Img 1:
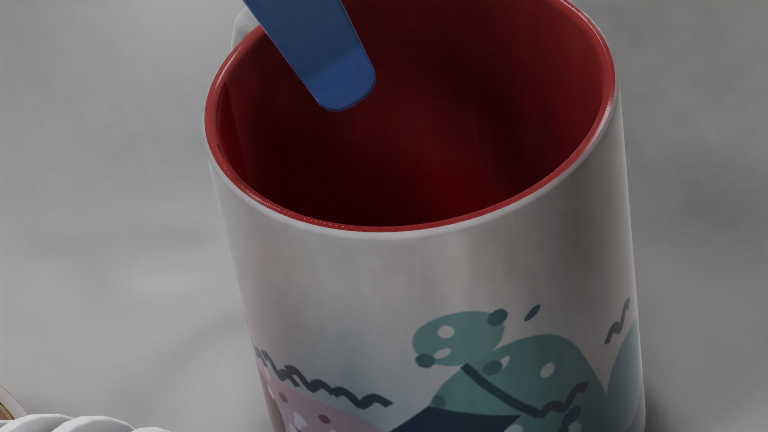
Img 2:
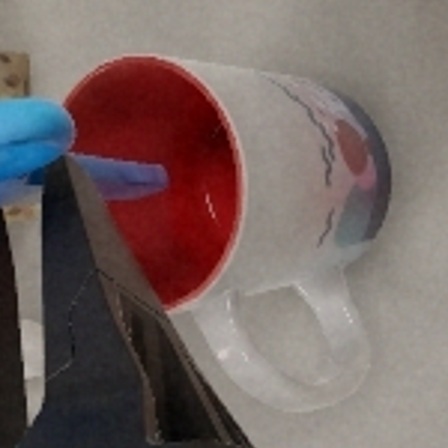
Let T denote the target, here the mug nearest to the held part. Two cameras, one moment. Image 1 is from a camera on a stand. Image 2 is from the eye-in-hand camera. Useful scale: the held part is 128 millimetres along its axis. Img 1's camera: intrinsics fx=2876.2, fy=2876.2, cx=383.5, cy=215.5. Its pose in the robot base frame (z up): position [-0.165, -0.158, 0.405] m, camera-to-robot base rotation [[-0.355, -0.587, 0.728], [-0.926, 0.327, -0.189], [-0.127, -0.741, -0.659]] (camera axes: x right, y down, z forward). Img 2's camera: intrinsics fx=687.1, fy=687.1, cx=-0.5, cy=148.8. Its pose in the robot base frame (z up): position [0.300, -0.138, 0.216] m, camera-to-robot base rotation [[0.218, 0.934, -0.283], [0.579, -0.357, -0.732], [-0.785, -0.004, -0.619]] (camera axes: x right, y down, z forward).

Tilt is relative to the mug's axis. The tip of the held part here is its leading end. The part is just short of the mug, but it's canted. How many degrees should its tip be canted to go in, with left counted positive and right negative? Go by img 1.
+17°
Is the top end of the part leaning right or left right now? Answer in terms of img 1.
Left
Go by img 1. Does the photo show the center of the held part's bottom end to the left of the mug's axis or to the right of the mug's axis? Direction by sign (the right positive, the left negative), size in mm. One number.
-10.9
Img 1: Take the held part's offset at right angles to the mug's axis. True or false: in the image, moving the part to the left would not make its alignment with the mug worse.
False
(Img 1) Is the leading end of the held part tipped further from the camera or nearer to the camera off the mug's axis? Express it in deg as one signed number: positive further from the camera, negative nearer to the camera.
1
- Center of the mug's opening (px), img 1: (408, 92)
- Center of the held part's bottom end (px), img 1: (353, 98)
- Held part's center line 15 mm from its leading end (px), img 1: (321, 45)
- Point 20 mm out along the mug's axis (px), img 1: (395, 11)
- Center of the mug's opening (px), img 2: (128, 184)
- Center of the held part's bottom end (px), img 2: (153, 182)
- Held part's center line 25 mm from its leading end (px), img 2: (118, 182)
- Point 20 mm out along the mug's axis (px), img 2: (83, 186)
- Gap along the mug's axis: 0.7 mm
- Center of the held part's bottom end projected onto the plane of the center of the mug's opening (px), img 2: (155, 182)
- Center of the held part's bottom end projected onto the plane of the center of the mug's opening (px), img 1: (353, 101)
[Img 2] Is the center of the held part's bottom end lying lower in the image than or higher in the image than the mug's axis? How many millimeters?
0.3 mm higher
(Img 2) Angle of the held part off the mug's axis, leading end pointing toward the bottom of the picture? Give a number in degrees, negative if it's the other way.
1
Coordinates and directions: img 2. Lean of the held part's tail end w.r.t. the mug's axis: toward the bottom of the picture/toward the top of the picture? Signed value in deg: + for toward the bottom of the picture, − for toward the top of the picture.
-1
